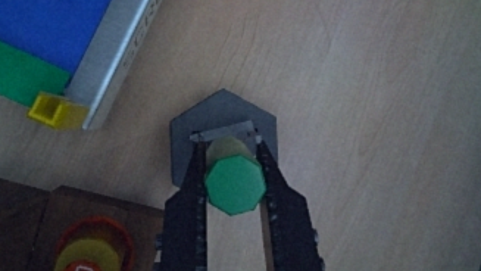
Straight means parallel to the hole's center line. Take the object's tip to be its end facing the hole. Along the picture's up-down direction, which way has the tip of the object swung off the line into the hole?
Upward

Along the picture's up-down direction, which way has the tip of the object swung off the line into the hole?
Upward

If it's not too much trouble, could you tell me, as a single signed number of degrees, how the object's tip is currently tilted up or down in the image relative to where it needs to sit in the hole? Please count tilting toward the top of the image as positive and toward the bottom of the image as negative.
+3.1°

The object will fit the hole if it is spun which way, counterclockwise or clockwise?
clockwise

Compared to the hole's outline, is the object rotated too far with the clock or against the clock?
against

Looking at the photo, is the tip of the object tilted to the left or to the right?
To the right.

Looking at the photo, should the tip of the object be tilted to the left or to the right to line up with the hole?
To the left.

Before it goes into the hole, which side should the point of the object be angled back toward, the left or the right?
It should be angled back toward the left.

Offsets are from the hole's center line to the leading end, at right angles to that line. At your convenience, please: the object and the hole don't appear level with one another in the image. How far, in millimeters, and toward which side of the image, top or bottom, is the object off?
Toward the top, 3.2 mm

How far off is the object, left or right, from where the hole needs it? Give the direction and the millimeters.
1.8 mm left

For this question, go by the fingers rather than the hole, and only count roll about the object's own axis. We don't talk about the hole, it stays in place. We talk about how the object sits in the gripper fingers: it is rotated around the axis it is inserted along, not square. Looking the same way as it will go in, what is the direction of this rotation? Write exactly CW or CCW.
CCW

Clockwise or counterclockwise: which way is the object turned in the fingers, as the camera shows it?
counterclockwise

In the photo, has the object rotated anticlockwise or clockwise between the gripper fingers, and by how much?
It has rotated 12.9° anticlockwise between the fingers.
